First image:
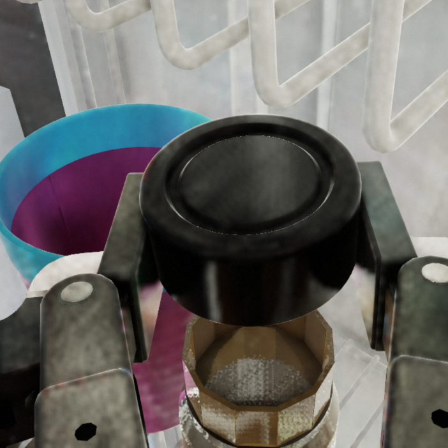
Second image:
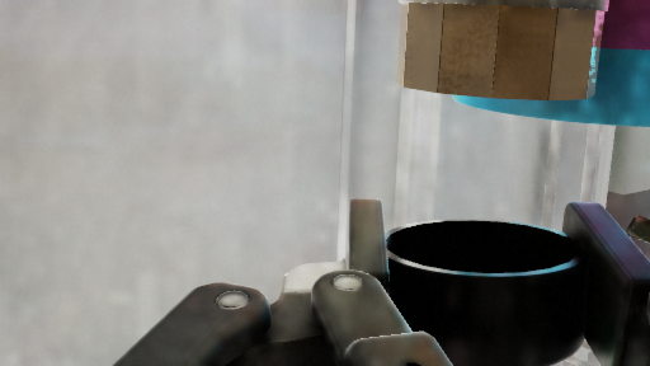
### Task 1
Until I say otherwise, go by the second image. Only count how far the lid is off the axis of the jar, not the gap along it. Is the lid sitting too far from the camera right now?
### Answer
Yes

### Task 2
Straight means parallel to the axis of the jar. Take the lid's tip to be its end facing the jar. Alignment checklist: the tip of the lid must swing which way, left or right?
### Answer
right

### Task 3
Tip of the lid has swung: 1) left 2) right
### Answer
1

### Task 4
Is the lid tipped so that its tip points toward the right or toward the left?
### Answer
Its tip points toward the left.
